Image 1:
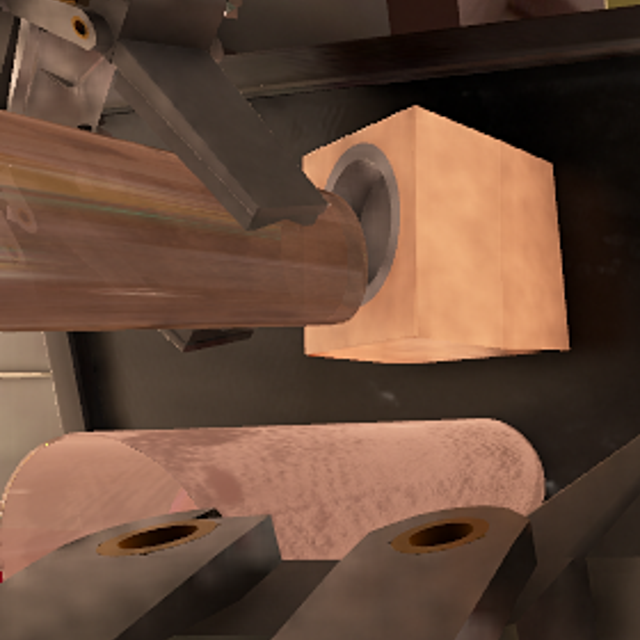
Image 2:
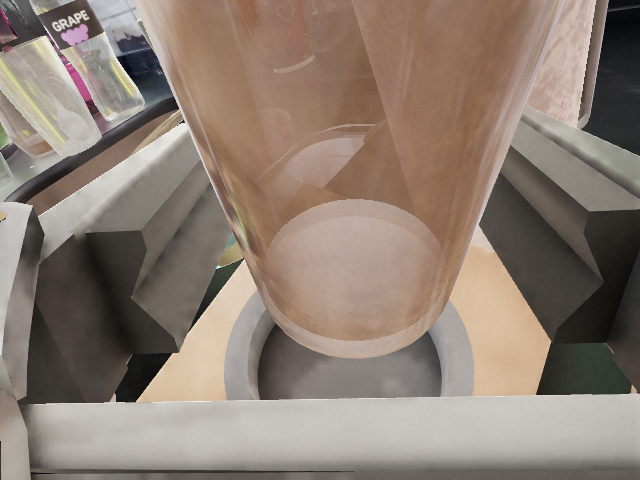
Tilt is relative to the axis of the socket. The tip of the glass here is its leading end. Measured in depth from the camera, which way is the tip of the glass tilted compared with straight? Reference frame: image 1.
Away from the camera
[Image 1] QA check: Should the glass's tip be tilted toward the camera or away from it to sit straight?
The tip should be tilted 4.1° toward the camera.
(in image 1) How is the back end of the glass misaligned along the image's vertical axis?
Tilted down
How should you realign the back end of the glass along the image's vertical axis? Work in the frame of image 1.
Tilt it up
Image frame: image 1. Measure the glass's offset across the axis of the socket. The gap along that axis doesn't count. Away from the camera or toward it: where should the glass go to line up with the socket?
Away from it
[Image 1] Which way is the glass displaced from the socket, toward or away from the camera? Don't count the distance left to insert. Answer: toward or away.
toward
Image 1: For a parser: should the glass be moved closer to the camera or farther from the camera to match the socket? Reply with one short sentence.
It should be moved farther from the camera.
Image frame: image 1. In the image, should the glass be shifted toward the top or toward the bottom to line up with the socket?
Toward the top
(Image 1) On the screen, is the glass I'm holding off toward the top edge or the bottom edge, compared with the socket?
bottom
